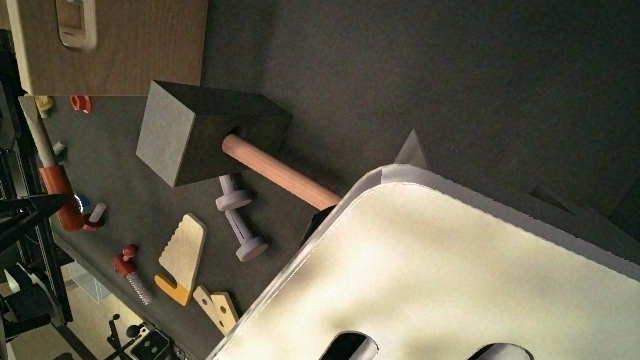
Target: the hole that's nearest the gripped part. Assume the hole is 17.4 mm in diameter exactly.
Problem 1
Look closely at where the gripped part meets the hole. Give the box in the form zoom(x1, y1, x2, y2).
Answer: zoom(170, 80, 290, 200)
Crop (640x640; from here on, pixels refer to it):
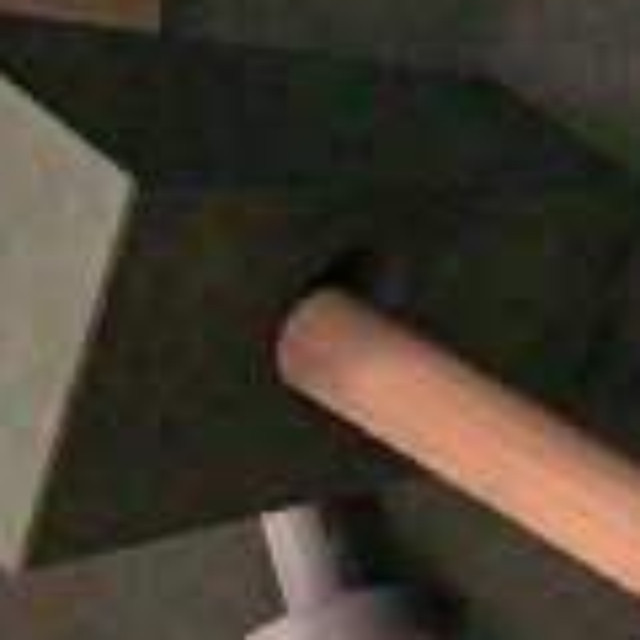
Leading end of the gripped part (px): [310, 330]
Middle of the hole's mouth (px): [347, 302]
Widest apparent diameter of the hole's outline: 136 px
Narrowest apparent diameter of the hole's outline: 81 px
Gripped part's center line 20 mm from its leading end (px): [441, 408]
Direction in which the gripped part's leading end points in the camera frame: [-0.85, -0.49, 0.18]
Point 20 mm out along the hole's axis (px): [459, 388]
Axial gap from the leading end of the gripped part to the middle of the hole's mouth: 3.0 mm
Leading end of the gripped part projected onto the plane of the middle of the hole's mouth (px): [293, 317]
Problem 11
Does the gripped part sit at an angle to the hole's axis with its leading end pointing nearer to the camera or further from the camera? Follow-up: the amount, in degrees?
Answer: Nearer, 3.7°
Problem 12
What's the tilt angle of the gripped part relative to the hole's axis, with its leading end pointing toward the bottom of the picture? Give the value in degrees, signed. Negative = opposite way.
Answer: 6.8
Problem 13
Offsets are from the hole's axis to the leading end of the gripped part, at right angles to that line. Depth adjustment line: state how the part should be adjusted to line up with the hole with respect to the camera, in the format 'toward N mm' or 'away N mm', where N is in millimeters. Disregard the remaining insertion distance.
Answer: away 6.7 mm
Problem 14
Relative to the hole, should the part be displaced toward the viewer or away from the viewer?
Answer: Away from the viewer
